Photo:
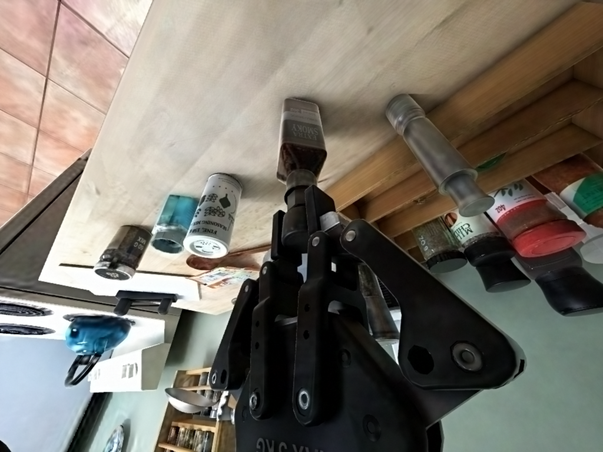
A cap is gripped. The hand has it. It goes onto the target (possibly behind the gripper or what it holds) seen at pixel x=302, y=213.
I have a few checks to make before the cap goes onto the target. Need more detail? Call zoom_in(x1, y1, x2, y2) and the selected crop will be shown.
zoom_in(260, 160, 360, 260)
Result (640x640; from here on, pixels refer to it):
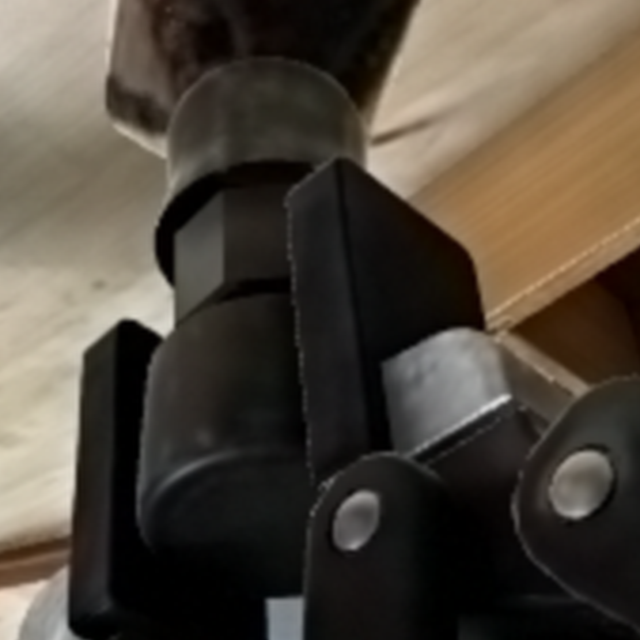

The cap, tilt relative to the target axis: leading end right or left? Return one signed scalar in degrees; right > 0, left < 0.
+1

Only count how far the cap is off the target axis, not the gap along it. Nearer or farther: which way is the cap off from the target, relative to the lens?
Nearer

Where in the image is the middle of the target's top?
[273, 343]

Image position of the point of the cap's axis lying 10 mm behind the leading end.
[280, 459]

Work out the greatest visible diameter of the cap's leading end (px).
259

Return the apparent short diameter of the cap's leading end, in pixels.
165

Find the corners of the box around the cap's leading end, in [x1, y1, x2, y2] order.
[147, 293, 406, 458]

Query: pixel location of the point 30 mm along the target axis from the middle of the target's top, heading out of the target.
[286, 580]

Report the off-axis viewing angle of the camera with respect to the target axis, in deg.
49

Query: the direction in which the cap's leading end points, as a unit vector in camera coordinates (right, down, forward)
[-0.02, -0.78, 0.62]

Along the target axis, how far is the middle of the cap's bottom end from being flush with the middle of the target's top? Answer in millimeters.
7.6 mm

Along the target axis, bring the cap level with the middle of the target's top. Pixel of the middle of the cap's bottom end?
[274, 328]

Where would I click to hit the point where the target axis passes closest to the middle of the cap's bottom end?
[276, 397]
